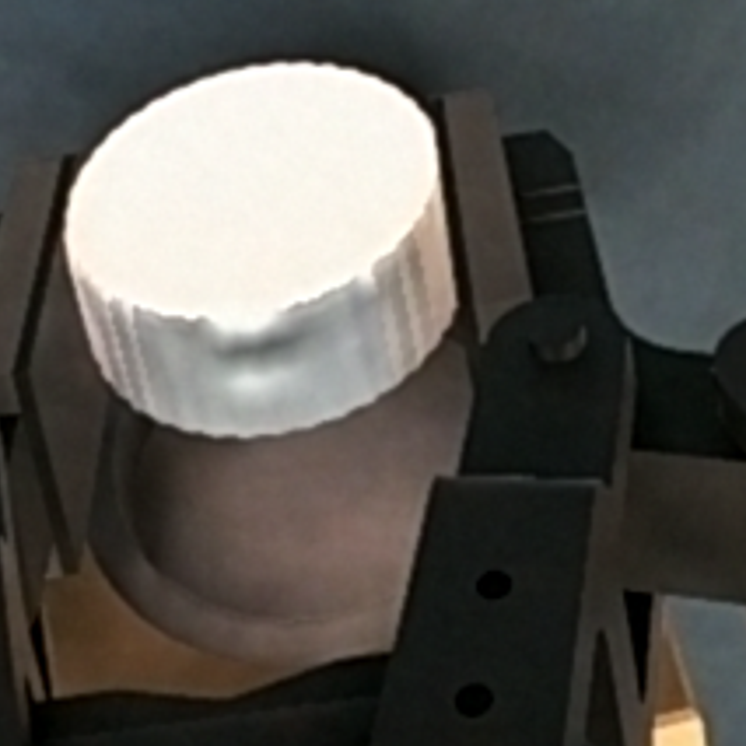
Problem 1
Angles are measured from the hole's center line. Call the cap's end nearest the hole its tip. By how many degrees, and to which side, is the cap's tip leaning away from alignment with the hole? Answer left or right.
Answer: 2 degrees, left

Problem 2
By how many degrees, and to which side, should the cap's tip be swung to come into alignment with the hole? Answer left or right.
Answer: 2 degrees, right

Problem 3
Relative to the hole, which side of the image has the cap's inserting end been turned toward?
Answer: Left

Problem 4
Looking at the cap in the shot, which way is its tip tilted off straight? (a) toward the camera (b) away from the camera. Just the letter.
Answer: a

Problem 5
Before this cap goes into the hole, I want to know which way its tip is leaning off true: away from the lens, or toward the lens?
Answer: Toward the lens

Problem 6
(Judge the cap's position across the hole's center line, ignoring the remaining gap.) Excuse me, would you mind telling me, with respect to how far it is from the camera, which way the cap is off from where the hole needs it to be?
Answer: Too far from the camera

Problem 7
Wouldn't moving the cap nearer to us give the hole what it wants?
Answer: Yes

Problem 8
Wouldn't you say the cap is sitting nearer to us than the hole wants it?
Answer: No
